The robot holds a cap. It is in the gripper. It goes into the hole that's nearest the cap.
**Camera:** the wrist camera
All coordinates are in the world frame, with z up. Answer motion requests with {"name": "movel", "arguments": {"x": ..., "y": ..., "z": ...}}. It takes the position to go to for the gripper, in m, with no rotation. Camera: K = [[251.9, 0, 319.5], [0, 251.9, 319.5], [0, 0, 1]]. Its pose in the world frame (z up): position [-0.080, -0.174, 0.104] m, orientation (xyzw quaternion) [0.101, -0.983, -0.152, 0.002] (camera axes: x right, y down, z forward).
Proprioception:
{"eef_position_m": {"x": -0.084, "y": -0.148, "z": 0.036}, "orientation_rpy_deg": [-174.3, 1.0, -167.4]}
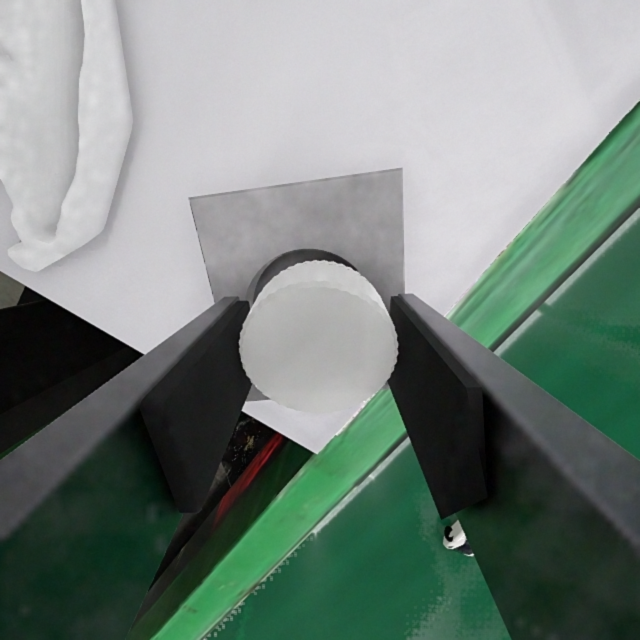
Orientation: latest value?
[-174.3, 1.0, -167.4]
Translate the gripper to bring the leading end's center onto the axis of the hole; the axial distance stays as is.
{"name": "movel", "arguments": {"x": -0.081, "y": -0.147, "z": 0.036}}
